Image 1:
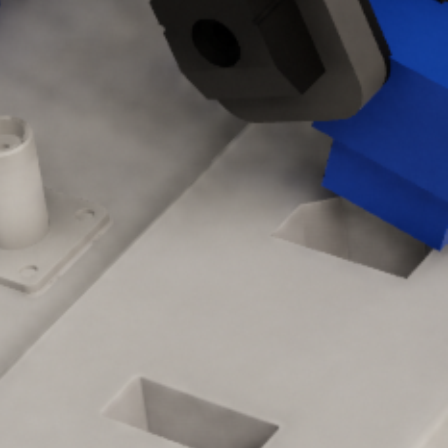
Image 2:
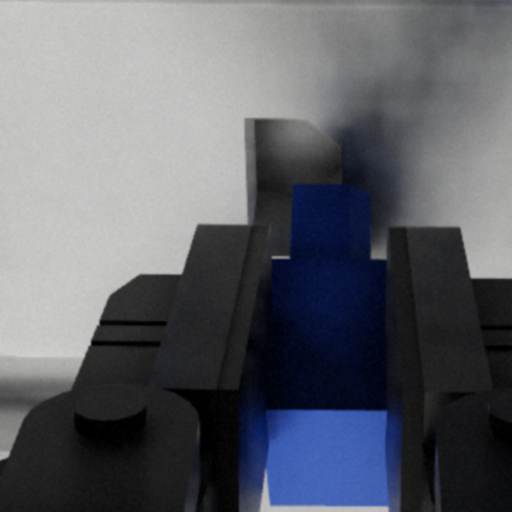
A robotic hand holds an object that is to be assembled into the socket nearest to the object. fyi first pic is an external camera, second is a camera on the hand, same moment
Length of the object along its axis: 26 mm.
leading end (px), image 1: (397, 199)
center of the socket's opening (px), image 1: (360, 232)
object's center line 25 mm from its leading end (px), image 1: (439, 49)
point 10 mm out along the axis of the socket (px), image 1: (353, 165)
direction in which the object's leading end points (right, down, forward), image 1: [-0.06, 0.66, 0.75]
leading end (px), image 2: (333, 227)
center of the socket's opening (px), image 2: (294, 190)
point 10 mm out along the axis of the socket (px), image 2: (289, 251)
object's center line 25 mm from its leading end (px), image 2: (328, 448)
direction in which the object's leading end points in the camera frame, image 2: [0.01, -0.75, 0.66]
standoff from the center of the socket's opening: 2.9 mm
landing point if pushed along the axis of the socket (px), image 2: (334, 210)
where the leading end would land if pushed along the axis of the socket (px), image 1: (398, 218)
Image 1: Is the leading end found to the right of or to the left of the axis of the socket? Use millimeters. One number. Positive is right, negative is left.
+4.7
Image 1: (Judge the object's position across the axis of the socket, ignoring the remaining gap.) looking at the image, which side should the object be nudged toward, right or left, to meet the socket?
left
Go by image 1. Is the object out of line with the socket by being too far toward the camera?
No
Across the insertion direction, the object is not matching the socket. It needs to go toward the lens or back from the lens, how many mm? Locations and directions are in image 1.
Toward the lens, 2.0 mm.
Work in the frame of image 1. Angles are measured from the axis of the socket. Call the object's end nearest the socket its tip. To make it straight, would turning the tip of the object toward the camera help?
Yes
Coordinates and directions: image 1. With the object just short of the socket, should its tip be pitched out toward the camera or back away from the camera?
Out toward the camera
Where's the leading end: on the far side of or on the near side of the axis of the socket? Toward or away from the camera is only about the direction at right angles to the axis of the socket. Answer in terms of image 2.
far side
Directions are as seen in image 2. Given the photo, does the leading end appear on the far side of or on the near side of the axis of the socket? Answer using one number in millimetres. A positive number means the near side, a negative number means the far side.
-2.5
